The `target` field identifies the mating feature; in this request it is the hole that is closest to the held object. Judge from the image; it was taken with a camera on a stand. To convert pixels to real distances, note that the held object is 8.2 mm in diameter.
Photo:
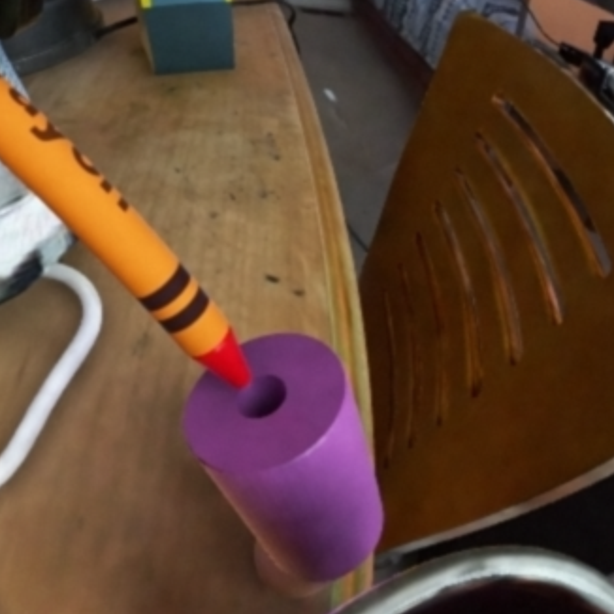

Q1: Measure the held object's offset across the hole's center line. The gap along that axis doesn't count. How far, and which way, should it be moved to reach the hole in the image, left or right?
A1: 1.4 mm right
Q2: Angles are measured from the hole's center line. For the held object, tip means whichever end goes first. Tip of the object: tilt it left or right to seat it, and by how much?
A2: Left by 7.6°
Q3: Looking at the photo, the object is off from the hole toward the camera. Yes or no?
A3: No
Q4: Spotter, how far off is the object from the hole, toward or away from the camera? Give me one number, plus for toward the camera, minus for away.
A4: -2.3 mm
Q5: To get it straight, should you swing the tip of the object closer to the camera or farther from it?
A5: farther
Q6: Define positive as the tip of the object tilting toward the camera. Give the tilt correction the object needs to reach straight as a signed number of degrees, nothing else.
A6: -6.1
